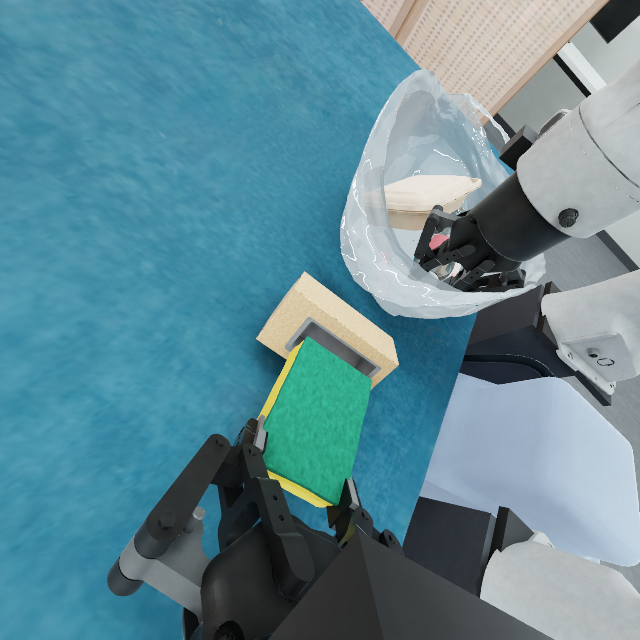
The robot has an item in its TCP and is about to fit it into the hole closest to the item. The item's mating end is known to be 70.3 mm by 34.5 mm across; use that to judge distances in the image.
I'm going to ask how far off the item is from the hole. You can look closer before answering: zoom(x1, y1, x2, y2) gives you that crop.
zoom(210, 220, 490, 500)
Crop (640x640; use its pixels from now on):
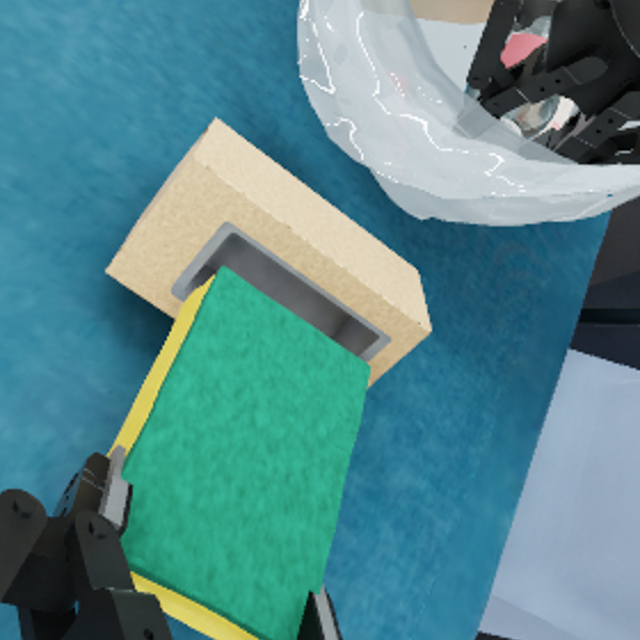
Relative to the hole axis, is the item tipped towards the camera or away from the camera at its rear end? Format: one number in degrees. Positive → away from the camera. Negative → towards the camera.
+20
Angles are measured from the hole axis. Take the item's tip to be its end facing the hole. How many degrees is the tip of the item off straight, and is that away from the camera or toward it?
20°, toward the camera
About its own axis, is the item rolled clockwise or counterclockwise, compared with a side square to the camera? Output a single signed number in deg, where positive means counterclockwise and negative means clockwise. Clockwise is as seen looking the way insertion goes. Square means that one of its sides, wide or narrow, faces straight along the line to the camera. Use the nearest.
-22
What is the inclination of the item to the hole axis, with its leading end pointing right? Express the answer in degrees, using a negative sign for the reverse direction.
+10
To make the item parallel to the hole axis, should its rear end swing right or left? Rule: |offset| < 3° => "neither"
right
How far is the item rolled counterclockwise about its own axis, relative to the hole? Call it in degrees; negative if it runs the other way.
0
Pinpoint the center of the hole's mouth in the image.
(279, 315)
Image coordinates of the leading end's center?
(276, 330)
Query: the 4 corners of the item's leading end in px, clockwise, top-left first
(183, 299), (224, 261), (372, 363), (320, 390)
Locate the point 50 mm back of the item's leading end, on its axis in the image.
(232, 448)
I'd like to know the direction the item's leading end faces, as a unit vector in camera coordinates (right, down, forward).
[0.32, -0.67, 0.67]
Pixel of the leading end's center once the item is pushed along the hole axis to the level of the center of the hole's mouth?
(277, 318)
